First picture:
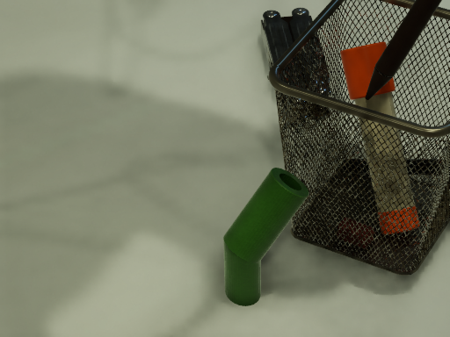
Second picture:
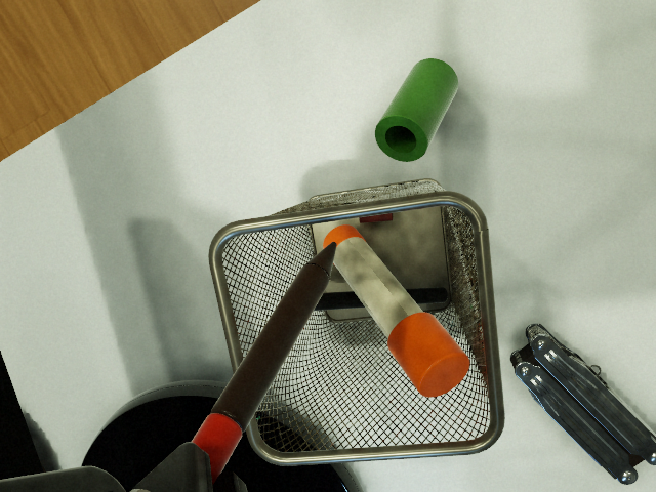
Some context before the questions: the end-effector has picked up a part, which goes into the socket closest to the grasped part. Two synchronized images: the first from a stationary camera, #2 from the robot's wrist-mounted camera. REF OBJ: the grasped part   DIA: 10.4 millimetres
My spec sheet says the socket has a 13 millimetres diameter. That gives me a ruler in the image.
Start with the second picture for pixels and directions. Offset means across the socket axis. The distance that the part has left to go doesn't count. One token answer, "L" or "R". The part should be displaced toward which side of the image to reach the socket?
R

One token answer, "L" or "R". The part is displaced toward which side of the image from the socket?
L

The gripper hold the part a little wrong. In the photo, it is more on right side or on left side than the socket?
Left side

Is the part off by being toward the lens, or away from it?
Away from the lens, 7 mm.

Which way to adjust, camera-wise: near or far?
Near.

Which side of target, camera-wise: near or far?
Far.

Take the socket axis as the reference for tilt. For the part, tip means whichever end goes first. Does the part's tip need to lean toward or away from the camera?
It needs to lean toward the camera.

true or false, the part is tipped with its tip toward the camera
false

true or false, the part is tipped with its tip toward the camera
false
